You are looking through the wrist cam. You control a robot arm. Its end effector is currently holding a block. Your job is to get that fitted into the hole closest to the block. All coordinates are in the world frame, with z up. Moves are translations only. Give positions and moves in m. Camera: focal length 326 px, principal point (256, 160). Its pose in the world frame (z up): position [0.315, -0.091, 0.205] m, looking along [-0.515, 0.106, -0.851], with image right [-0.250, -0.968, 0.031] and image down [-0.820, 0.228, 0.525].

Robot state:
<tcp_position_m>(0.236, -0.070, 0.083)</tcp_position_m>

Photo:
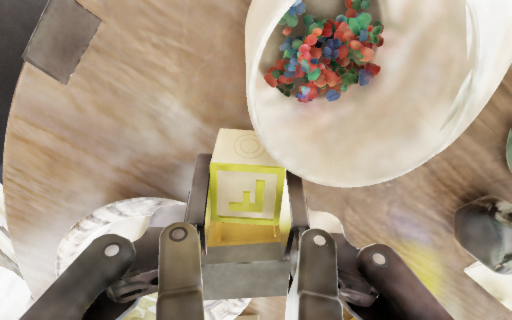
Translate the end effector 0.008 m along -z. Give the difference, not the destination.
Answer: (0.000, 0.000, -0.008)
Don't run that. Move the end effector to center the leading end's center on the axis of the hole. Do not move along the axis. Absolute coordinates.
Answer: (0.236, -0.068, 0.072)
